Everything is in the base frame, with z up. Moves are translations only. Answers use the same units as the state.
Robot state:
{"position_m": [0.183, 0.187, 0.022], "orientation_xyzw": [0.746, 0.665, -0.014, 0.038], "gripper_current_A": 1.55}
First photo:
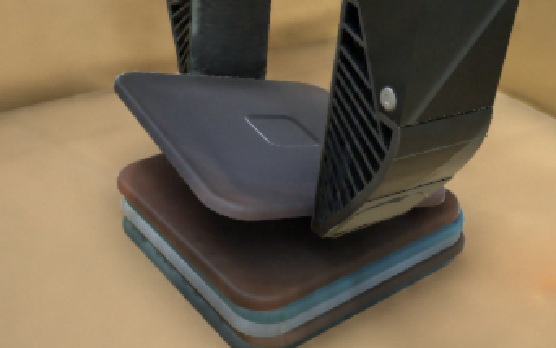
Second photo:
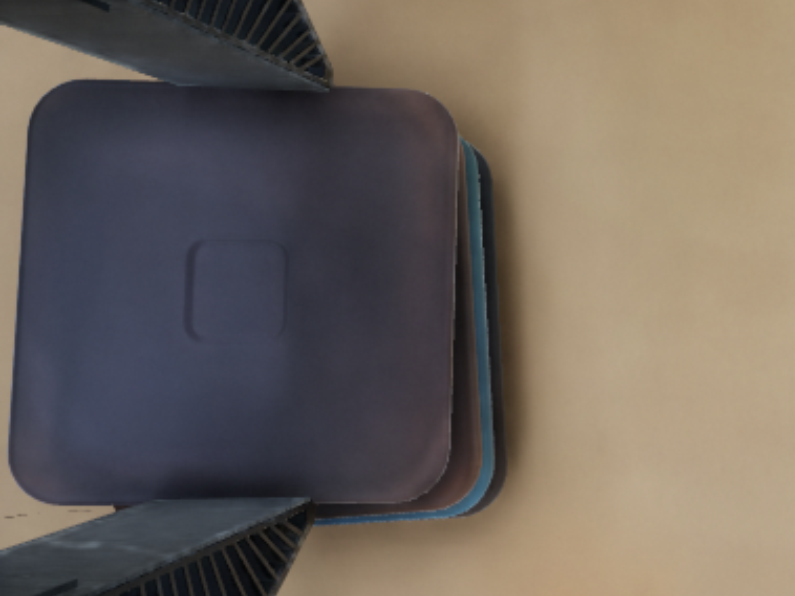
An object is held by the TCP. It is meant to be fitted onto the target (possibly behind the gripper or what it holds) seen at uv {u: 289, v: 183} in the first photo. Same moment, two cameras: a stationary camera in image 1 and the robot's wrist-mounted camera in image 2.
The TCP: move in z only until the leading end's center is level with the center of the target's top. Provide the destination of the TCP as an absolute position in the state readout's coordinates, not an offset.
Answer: [0.183, 0.187, 0.010]
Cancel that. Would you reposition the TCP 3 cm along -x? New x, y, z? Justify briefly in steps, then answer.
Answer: Now at [0.183, 0.187, 0.022]
Move by [-0.030, 0.000, 0.000]
x: 0.183 - 0.030 = 0.153
y: 0.187 + 0.000 = 0.187
z: 0.022 + 0.000 = 0.022
Answer: [0.153, 0.187, 0.022]
